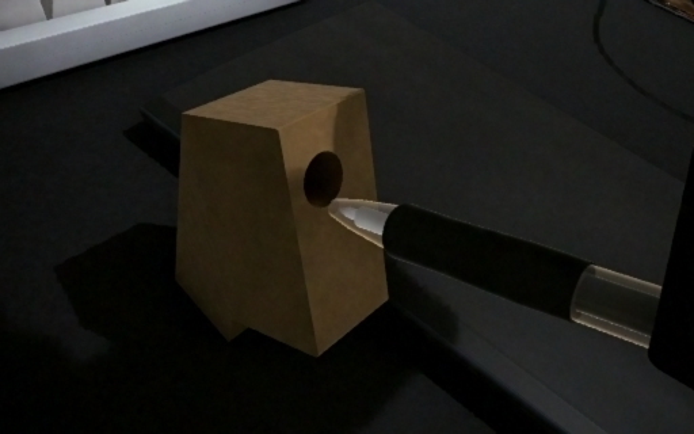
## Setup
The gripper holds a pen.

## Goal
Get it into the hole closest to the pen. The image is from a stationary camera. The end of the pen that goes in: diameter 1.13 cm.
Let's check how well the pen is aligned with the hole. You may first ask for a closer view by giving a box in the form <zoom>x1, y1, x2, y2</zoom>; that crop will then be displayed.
<zoom>230, 90, 490, 350</zoom>
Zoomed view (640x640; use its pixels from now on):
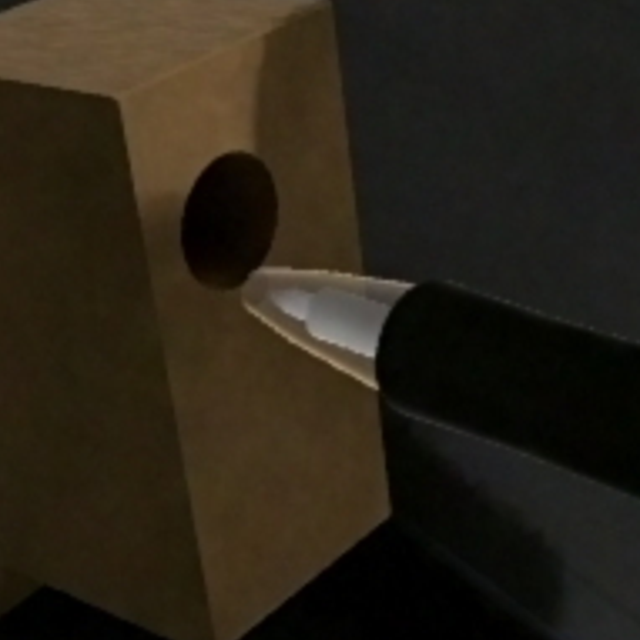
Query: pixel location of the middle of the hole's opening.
x=231, y=221
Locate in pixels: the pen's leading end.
x=254, y=289
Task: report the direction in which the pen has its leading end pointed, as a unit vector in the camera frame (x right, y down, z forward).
[-0.77, -0.27, 0.58]
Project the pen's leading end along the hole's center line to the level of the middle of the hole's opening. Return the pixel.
x=204, y=276
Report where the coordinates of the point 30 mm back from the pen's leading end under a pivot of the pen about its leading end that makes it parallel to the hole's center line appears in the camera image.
x=550, y=363
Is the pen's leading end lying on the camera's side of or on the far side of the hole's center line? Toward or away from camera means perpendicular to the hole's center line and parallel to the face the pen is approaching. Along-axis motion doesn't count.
Camera's side
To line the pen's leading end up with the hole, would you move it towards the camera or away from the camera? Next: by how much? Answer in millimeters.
Away, 2 mm
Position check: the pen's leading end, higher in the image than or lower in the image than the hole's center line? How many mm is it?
Lower, 5 mm
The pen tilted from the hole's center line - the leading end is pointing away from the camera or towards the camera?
Towards
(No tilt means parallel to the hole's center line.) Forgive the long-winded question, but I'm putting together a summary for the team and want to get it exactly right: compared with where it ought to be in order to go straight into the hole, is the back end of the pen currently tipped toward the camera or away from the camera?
Away
